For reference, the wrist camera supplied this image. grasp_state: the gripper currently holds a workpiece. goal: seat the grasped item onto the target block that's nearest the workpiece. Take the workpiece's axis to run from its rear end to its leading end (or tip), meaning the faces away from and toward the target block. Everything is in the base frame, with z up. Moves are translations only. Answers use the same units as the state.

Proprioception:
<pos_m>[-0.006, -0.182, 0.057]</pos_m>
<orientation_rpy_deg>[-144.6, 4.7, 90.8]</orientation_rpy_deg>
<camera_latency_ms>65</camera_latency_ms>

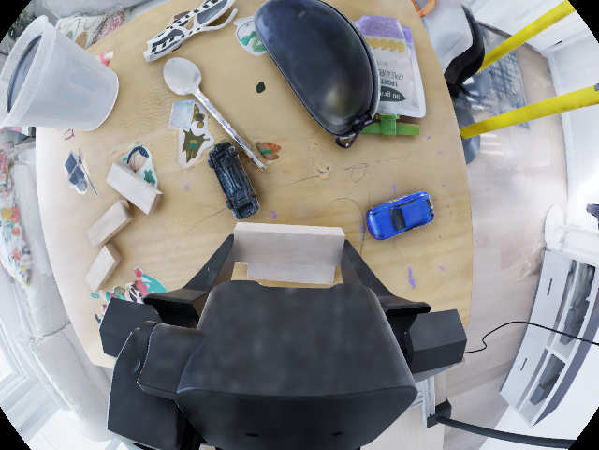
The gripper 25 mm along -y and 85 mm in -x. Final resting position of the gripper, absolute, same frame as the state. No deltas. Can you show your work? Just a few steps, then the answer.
Now at [-0.006, -0.182, 0.057]
Move by [-0.085, -0.025, 0.000]
x: -0.006 - 0.085 = -0.091
y: -0.182 - 0.025 = -0.207
z: 0.057 + 0.000 = 0.057
Final answer: [-0.091, -0.207, 0.057]
